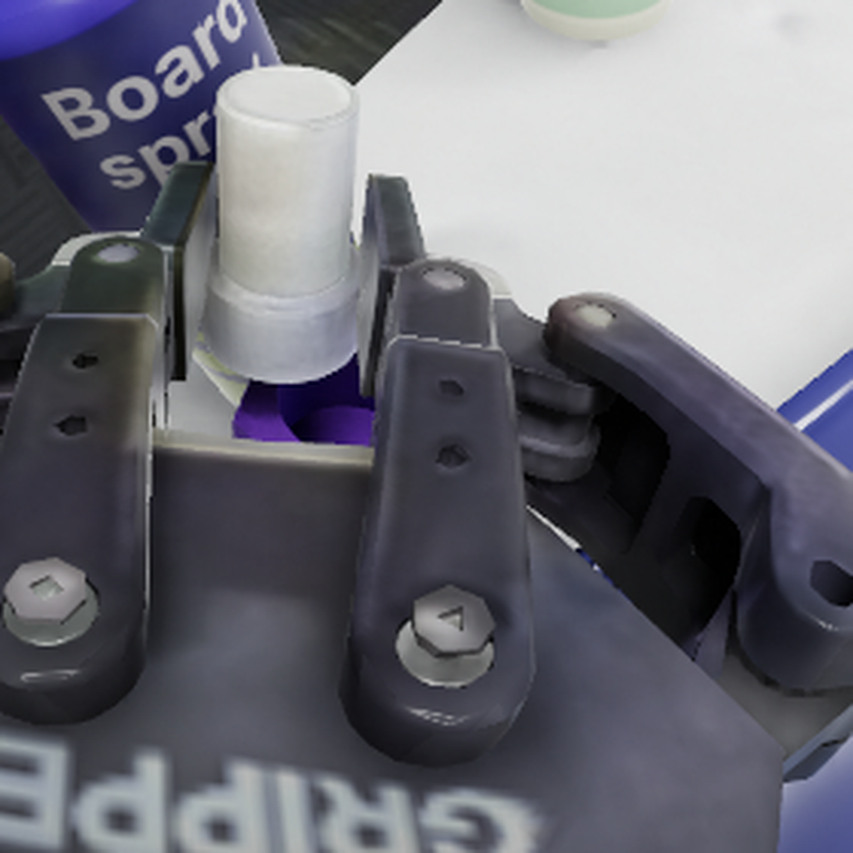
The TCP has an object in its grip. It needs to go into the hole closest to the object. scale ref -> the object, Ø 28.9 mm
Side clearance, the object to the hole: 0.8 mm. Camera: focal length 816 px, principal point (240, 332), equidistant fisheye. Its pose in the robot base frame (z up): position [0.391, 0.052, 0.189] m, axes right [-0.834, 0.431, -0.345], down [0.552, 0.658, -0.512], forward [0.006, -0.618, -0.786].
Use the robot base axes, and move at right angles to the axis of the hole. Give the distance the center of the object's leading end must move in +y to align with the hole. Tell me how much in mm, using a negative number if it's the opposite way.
13.5
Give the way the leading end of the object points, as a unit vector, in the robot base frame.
[0.41, 0.08, -0.91]
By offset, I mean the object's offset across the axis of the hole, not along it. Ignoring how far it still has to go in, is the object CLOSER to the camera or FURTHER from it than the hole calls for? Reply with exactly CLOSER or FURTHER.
FURTHER
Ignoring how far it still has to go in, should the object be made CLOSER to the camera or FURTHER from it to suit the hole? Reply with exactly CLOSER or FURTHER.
CLOSER
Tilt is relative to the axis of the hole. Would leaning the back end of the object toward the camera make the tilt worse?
No
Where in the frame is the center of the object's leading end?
(281, 328)
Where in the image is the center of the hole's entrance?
(358, 395)
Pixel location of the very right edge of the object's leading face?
(360, 335)
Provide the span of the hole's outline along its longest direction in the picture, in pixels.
163 px
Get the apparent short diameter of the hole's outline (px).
126 px
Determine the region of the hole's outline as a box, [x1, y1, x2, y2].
[277, 336, 438, 463]
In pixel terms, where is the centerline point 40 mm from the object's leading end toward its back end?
(288, 133)
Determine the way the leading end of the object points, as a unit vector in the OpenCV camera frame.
[0.00, 0.74, 0.67]
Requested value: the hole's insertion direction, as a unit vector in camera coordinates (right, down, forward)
[0.02, 0.68, 0.74]
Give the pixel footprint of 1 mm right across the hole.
5.4
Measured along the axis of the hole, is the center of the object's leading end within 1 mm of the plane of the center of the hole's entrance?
No
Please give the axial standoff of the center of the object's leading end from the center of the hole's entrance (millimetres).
9.8 mm
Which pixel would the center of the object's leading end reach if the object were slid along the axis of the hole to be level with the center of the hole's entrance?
(280, 363)
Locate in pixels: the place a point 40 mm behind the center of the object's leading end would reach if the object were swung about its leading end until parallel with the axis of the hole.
(285, 145)
